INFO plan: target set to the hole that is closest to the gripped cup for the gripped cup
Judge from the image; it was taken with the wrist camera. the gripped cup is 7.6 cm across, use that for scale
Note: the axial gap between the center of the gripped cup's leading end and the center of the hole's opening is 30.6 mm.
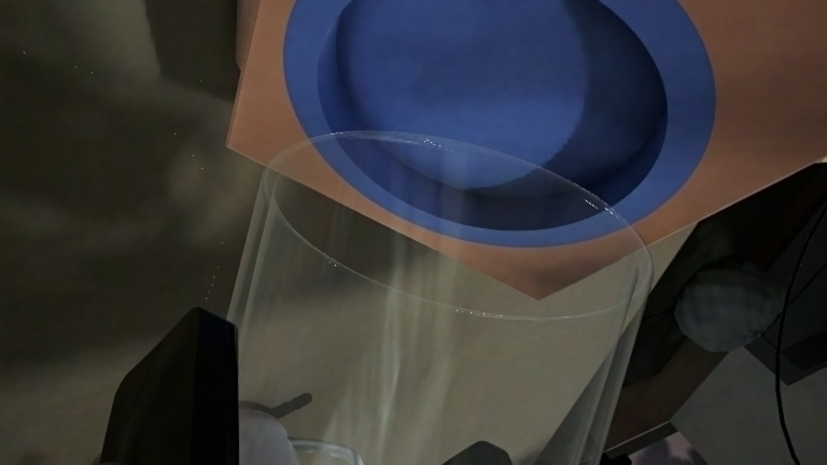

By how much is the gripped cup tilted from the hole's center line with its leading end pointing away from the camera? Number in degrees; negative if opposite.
-8
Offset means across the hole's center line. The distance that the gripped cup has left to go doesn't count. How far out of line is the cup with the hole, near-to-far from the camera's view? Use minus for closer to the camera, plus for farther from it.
+3 mm
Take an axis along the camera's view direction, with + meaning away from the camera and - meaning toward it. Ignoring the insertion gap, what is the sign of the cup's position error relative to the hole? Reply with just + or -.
+
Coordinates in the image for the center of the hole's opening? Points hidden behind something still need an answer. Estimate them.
(478, 128)
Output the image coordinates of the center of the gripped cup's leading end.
(446, 248)
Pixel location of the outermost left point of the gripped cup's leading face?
(266, 198)
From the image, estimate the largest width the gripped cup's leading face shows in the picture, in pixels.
401 px
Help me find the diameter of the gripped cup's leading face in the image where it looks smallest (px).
166 px
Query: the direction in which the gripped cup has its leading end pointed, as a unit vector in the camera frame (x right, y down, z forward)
[0.26, -0.88, 0.40]
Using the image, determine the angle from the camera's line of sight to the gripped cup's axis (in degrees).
67°
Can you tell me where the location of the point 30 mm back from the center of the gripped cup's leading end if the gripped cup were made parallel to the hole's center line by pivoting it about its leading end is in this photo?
(404, 392)
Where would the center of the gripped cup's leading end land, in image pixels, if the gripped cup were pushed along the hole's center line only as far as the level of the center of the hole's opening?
(478, 139)
